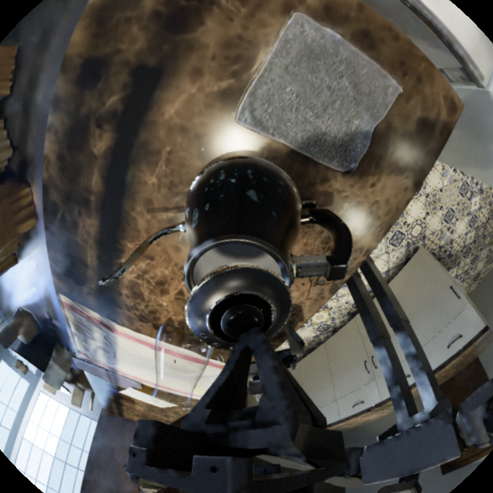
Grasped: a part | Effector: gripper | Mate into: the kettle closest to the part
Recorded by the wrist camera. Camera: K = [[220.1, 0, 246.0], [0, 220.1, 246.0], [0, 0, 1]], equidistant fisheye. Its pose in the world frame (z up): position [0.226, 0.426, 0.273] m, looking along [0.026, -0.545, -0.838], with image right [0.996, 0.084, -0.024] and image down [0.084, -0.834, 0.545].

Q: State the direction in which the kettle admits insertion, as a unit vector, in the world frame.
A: [0.00, 0.00, -1.00]
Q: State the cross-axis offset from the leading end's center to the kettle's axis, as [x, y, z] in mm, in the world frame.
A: [-1.4, 1.5, 0.0]
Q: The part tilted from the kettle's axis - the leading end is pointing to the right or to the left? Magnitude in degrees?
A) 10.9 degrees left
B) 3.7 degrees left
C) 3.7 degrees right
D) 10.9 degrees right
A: A
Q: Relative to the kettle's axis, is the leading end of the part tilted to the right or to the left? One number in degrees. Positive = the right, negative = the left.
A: -10.9
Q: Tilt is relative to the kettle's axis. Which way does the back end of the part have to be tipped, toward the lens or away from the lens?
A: Away from the lens
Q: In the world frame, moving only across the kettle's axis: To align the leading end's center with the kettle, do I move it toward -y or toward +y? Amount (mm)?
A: +y, 1.5 mm
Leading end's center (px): (237, 302)
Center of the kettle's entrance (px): (236, 285)
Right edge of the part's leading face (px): (280, 300)
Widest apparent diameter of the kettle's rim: 101 px
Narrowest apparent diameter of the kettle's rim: 74 px
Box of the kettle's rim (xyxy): [187, 242, 287, 316]
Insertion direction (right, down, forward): [0.02, -0.55, 0.84]
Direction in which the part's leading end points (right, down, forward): [-0.18, -0.38, 0.91]
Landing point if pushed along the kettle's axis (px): (238, 286)
